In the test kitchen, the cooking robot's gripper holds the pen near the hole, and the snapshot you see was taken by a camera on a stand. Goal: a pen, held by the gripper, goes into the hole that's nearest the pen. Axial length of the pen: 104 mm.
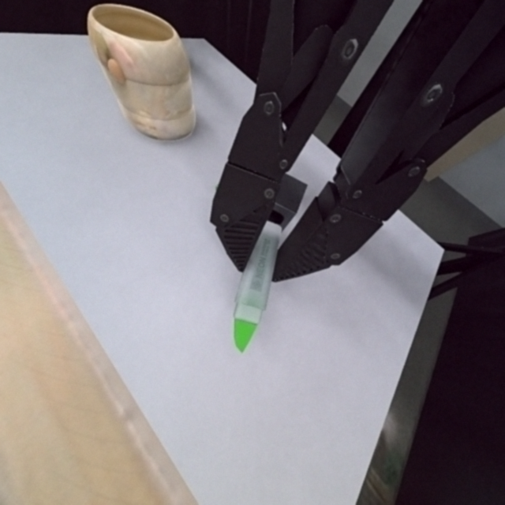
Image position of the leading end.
x=269, y=225

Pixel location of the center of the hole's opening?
x=270, y=215

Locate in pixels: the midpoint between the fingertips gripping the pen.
x=259, y=263

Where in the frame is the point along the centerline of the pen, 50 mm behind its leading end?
x=257, y=275

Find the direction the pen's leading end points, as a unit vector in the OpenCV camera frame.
[0.25, -0.88, 0.41]

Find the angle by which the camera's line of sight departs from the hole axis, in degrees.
49.1°

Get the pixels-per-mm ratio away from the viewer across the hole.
0.7

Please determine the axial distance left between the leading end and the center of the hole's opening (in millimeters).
6.8 mm

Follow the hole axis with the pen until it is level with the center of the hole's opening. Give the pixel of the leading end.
x=271, y=220

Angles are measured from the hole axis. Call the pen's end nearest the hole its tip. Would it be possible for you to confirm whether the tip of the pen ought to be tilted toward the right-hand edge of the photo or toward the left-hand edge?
It ought to be tilted toward the right-hand edge.

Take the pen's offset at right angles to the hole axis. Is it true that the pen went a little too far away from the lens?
Yes

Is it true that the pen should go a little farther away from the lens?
No

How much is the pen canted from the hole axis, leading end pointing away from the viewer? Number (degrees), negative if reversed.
-0.8
